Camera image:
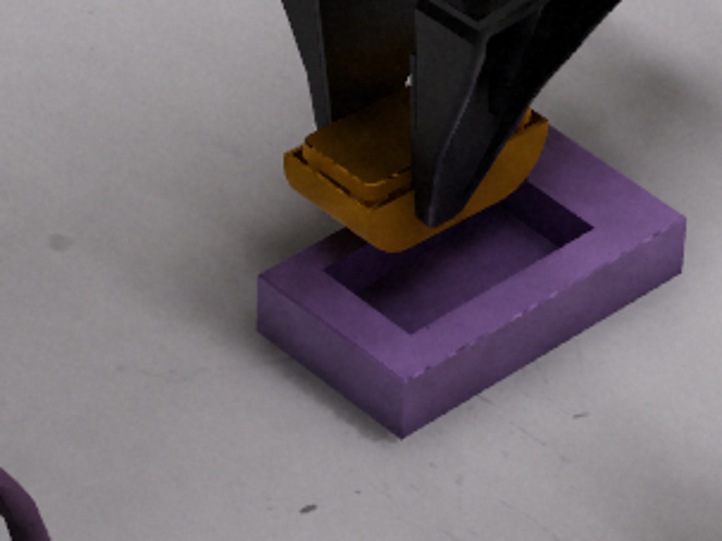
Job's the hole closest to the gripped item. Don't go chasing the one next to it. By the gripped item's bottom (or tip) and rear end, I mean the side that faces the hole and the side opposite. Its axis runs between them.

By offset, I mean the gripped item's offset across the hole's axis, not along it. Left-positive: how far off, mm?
12.6 mm

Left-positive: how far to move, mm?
-12.6 mm

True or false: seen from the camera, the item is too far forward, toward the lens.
False

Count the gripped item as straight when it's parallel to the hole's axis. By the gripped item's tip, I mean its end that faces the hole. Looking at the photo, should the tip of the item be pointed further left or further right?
It should be pointed further right.

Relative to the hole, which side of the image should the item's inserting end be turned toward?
Right

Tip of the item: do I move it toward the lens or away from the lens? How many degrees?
Away from the lens, 2°

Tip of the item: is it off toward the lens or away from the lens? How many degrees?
Toward the lens, 2°

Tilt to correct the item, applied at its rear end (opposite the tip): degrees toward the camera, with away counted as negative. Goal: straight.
2°
